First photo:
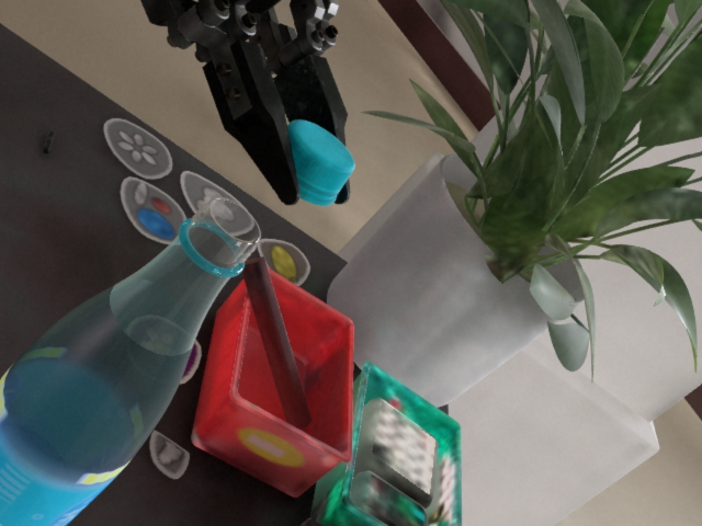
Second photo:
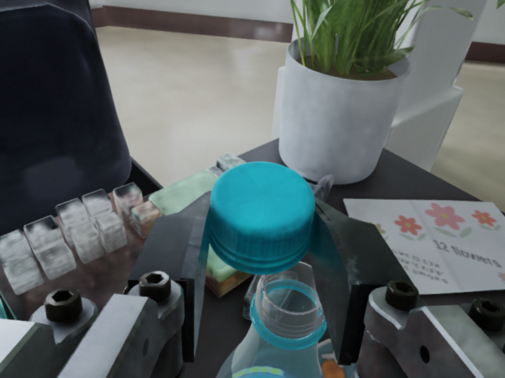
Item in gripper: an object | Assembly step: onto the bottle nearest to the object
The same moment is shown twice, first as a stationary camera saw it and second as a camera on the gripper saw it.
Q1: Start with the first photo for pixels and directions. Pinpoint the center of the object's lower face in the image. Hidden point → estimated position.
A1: (299, 178)

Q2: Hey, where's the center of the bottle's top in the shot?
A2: (234, 220)

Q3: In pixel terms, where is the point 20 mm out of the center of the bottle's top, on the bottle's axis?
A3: (264, 184)

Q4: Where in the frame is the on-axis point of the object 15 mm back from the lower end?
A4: (320, 148)

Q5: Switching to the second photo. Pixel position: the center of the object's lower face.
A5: (259, 231)

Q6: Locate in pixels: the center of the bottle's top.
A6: (294, 286)

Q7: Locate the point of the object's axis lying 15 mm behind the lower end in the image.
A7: (263, 198)

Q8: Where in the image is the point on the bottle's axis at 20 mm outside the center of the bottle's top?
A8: (302, 248)

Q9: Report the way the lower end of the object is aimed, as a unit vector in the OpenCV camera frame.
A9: [-0.06, 0.71, 0.70]

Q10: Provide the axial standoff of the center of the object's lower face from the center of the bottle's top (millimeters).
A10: 25.5 mm

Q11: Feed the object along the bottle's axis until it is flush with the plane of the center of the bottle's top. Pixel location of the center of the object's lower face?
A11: (253, 282)

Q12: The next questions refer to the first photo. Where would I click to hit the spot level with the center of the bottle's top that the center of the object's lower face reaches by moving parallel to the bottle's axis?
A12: (260, 222)

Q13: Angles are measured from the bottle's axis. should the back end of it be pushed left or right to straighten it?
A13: right

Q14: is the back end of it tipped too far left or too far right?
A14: left

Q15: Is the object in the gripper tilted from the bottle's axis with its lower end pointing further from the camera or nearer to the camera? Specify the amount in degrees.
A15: nearer, 3°

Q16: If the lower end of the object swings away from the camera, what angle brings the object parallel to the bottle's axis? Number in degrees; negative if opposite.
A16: 3

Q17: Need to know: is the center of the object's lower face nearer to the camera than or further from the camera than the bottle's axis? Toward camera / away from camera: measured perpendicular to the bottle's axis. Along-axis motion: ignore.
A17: further

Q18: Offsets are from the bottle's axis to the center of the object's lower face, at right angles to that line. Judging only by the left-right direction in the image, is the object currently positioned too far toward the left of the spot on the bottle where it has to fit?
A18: No

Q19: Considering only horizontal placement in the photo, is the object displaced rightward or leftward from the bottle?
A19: It's displaced rightward.

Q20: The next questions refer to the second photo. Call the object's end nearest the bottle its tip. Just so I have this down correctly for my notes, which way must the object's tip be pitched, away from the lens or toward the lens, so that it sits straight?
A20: Toward
